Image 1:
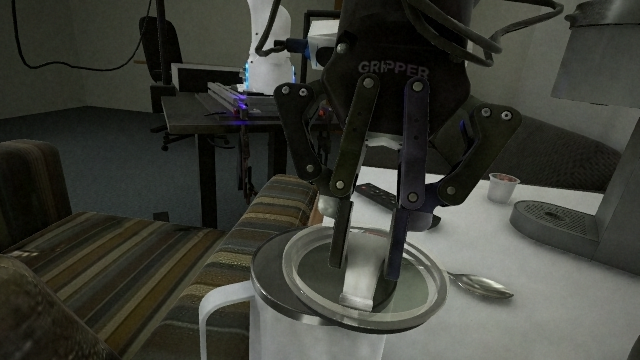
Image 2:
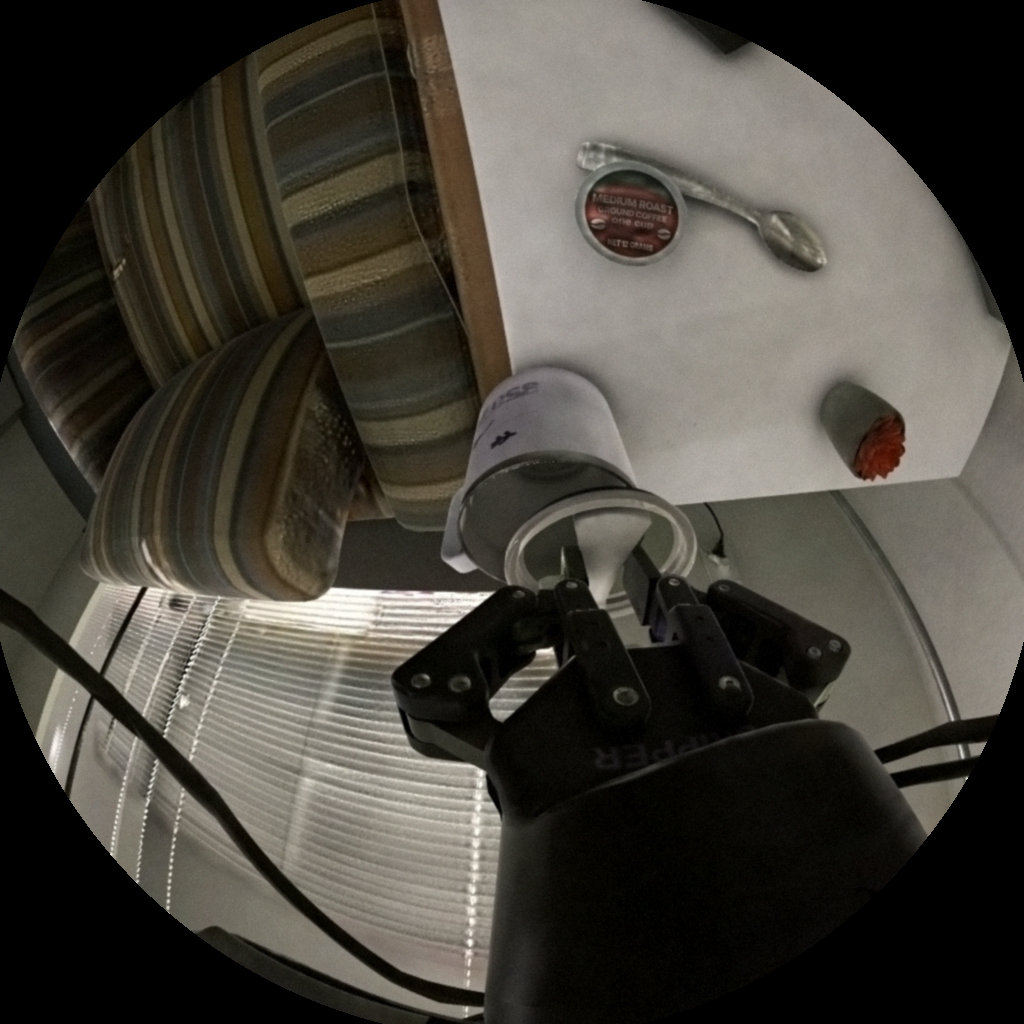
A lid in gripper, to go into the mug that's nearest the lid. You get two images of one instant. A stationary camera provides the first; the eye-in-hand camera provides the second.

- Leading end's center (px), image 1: (361, 275)
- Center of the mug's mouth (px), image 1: (324, 261)
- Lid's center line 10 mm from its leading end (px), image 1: (364, 260)
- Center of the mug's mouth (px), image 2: (552, 537)
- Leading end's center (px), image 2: (599, 553)
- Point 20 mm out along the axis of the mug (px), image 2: (553, 572)
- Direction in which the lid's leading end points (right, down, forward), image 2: [0.03, -0.69, 0.73]
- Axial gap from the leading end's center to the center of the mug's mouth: 3 mm
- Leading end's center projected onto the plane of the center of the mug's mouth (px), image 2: (599, 549)
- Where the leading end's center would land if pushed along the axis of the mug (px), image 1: (361, 279)
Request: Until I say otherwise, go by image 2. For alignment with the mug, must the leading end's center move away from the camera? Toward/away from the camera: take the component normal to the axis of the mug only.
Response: No
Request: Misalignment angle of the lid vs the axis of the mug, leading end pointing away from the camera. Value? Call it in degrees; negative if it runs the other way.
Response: +1
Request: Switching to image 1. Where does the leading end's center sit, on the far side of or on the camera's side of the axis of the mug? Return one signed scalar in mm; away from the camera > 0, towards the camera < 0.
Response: -11
